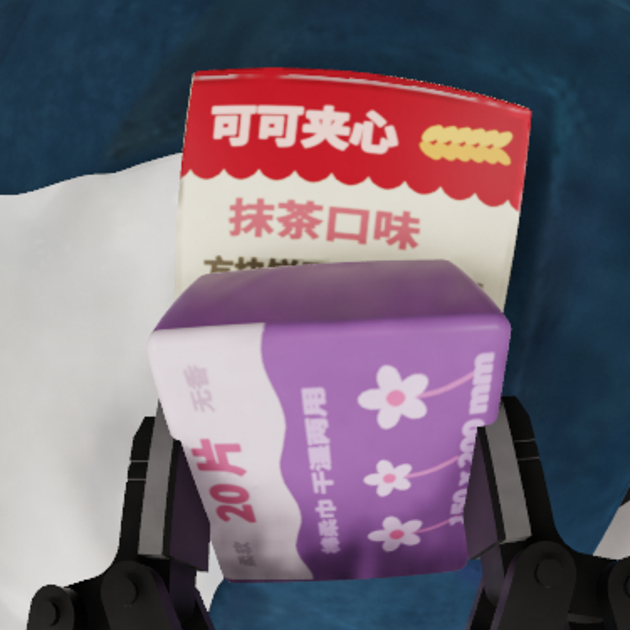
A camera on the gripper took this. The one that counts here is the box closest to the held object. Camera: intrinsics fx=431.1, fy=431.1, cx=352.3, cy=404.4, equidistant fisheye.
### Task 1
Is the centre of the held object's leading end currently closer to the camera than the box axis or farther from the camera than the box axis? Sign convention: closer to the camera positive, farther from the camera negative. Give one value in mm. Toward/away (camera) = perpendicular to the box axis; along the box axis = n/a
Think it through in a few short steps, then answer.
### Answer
Leading end at (329, 388), box at (336, 331)
Gap along the axis ≈ 6.1 mm
Pushed straight on, it lands at (330, 380)
Its miss has a component of 49.6 px farther from the camera
Scale that way ≈ 3.18 px/mm
Offset = 49.6 / 3.18 = 15.6 mm
=> -15.6
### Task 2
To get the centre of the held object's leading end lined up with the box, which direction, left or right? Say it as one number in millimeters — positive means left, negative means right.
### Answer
-0.7
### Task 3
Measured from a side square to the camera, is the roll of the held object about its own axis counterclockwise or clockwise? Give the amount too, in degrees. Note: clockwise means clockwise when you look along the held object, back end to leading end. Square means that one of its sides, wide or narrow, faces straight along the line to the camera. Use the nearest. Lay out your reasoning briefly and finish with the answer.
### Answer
Across its leading end, its midline runs from (215, 395) to (446, 382)
Square to the camera, that would run from (214, 386) to (445, 391)
So it's rolled about 5° counterclockwise
=> 5° counterclockwise
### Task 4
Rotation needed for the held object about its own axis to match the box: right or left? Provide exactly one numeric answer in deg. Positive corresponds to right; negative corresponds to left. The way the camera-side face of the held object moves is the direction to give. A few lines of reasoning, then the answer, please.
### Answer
Across its leading end, its midline runs from (215, 395) to (446, 382)
Matched to the box, that would run from (213, 379) to (443, 398)
So it's rolled about 9° left
=> 9
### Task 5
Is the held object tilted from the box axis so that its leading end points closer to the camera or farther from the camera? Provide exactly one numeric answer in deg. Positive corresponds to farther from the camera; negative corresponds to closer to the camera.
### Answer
-7
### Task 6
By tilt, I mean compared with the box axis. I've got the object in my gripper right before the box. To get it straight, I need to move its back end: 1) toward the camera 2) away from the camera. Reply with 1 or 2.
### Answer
1
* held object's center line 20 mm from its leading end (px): (328, 429)
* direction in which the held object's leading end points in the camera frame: [-0.03, -0.54, 0.84]
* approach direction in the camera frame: [-0.02, -0.43, 0.90]
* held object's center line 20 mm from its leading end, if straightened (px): (327, 420)
